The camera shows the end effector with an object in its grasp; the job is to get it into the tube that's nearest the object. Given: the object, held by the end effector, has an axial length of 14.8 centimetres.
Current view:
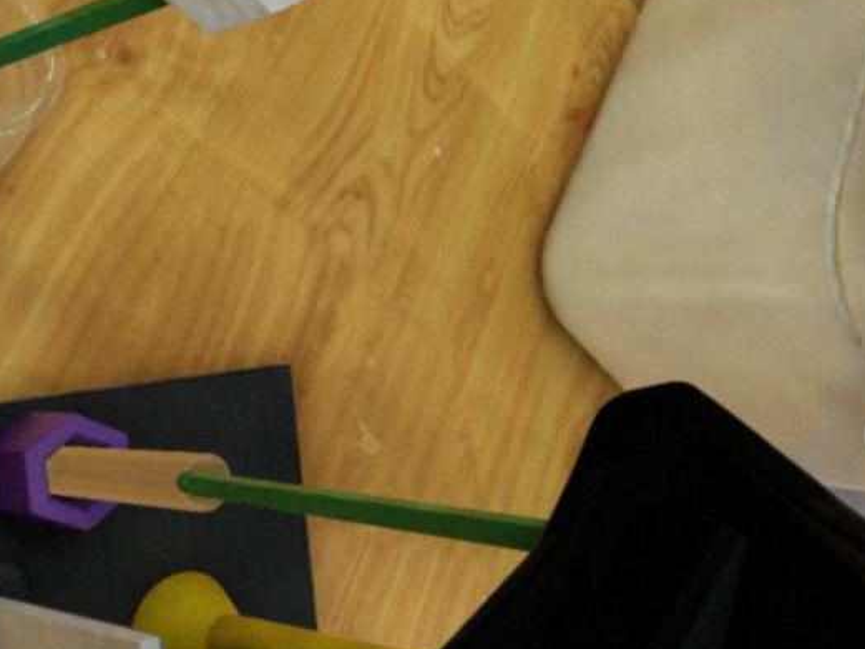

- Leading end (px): x=182, y=481
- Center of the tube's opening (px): x=205, y=482
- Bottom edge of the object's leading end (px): x=181, y=491
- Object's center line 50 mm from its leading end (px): x=328, y=503
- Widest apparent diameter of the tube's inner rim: 50 px
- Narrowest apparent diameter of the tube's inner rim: 43 px
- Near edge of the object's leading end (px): x=172, y=480
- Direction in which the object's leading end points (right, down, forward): [-0.76, 0.00, 0.65]
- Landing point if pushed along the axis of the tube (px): x=163, y=479
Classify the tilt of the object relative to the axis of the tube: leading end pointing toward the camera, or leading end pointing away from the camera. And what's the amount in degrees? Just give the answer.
Away, 3°
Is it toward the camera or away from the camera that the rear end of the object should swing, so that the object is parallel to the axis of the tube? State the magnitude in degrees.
Away, 3°
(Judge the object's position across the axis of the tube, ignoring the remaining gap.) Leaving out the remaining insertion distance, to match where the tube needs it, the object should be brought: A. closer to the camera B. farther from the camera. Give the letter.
B
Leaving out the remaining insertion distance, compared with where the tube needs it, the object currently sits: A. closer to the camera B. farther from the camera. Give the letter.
A
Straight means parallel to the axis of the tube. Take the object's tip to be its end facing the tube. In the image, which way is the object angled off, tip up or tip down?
Tip up
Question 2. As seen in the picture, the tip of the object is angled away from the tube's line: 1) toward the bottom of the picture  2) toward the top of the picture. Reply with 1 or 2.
2
